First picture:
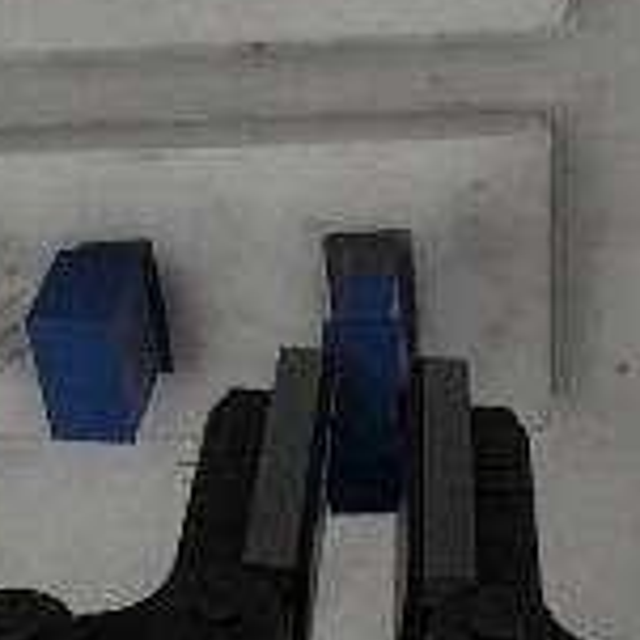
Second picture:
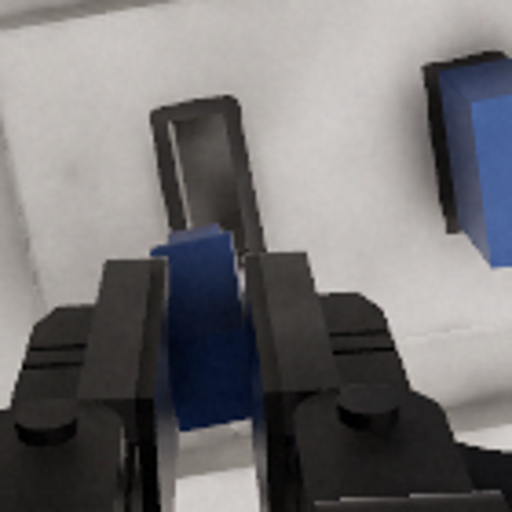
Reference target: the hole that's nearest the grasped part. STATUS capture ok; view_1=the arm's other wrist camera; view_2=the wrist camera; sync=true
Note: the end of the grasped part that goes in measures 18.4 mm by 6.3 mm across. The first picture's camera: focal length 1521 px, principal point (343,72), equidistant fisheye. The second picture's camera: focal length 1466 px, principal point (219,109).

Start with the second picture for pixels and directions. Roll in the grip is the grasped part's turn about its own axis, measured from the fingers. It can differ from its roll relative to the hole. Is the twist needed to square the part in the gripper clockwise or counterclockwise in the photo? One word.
clockwise
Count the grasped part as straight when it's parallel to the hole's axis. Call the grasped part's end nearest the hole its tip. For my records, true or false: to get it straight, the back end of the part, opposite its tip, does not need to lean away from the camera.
False
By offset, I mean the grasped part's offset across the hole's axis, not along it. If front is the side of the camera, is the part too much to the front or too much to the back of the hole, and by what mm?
Too much to the back, 8.5 mm.
